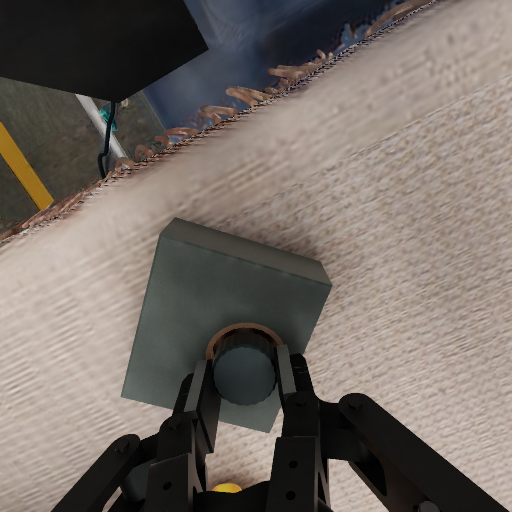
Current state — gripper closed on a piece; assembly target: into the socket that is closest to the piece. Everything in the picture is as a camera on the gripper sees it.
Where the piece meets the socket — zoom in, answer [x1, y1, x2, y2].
[180, 270, 330, 420]
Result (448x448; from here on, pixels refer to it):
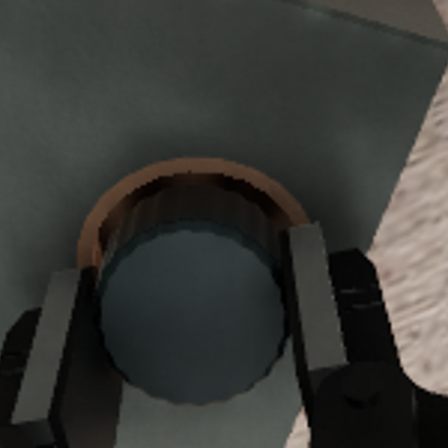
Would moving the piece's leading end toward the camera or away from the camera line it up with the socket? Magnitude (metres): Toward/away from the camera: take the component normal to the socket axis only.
Away, 0.0003 m
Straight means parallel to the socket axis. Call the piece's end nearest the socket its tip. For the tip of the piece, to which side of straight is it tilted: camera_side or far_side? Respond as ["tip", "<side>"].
["tip", "far_side"]
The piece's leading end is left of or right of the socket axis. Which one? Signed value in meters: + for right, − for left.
-0.0001
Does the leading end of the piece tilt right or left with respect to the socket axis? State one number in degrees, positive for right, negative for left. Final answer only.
2
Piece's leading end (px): (196, 274)
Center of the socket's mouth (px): (197, 264)
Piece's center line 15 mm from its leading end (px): (192, 317)
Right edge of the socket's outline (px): (303, 266)
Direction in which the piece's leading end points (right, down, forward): [0.02, -0.15, 0.99]
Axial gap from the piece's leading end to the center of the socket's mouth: 0.0033 m
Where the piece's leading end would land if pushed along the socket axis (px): (197, 262)
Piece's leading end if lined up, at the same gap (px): (197, 276)
